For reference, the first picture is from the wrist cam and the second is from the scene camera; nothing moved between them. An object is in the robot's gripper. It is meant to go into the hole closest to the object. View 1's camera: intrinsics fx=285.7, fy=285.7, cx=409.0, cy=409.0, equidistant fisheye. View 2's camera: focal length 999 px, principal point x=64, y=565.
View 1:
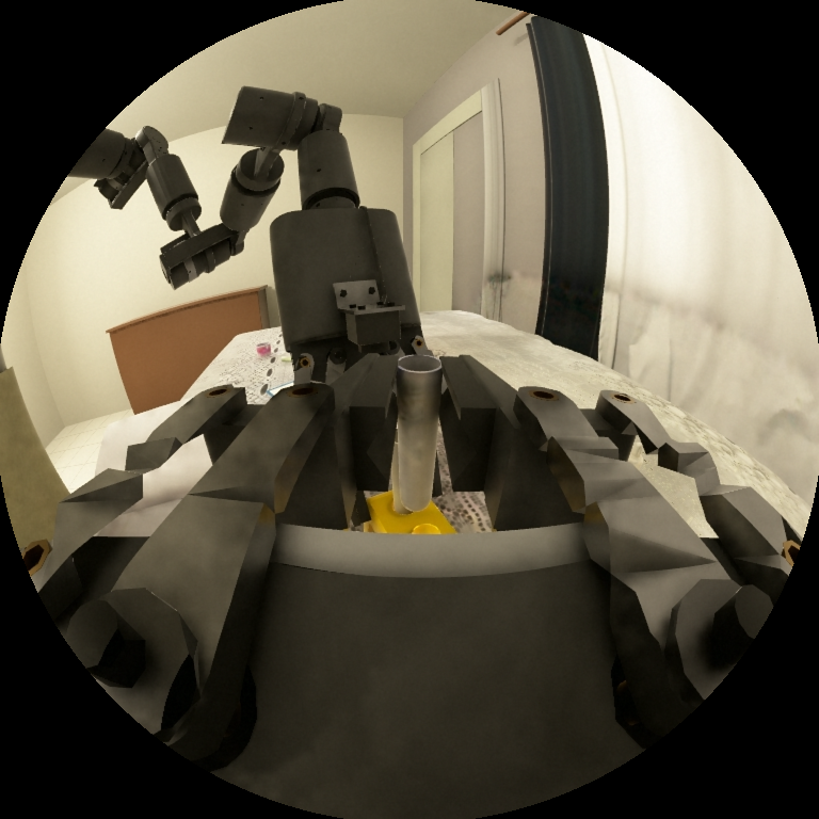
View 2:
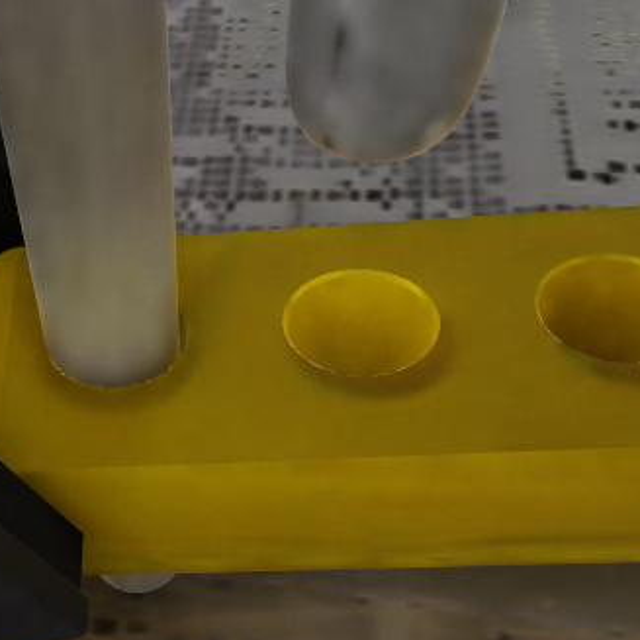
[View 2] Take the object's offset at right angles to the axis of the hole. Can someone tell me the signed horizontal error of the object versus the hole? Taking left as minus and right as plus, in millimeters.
-1.9 mm

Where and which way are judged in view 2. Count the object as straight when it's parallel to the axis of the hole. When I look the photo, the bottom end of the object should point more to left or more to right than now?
right

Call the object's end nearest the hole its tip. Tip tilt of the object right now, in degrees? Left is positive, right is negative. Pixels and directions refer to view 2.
+3°

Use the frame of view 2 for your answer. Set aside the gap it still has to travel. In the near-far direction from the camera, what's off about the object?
It's too near the camera.
